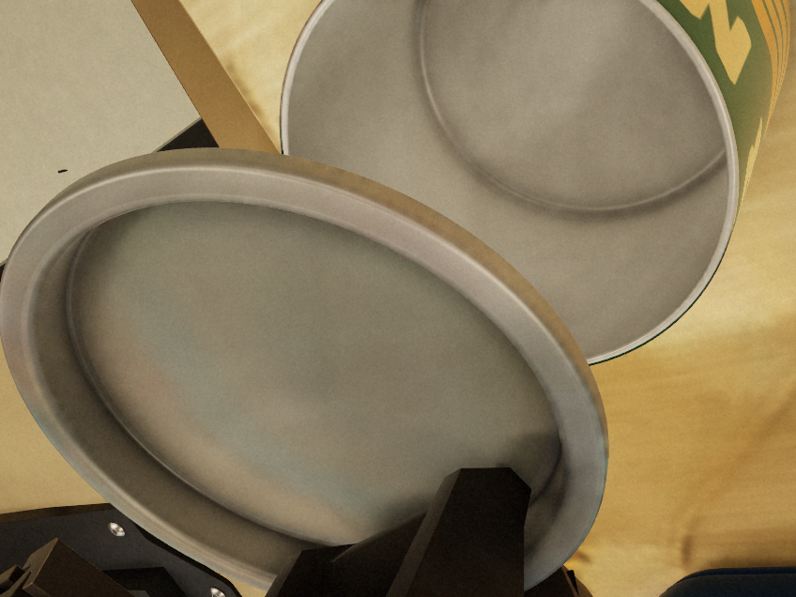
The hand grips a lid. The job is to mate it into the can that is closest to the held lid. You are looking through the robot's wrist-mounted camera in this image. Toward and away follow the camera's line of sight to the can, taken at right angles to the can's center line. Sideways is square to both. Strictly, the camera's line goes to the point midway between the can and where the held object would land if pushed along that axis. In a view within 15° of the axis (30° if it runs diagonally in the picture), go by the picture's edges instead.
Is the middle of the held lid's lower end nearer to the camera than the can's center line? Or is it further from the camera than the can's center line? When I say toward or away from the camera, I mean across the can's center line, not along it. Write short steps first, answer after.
Leading end at x=308, y=381, can at x=484, y=182
Gap along the axis ≈ 39.9 mm
Pushed straight in, it lands at x=442, y=211
Its miss has a component of 48.1 px further from the camera
Scale that way ≈ 5.97 px/mm
Offset = 48.1 / 5.97 = 8.1 mm
So: Further
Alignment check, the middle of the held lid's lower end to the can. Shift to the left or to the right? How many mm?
2.1 mm right
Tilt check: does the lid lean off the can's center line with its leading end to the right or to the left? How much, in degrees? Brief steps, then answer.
Leading end at x=308, y=381
10 mm back along its center line: x=278, y=445
If it were straight, that would be at x=263, y=438
The difference has a component of 16.5 px to the right
At about 9.44 px/mm, that's 16.5 / 9.44 = 1.7 mm
Its rear end leans asin(1.7 / 10) = 10° that way, so its leading end points to the left
So: 10° left
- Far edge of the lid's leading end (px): x=224, y=494
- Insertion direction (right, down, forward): [0.46, -0.59, 0.66]
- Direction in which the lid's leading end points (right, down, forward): [0.30, -0.67, 0.68]
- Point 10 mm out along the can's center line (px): x=456, y=218
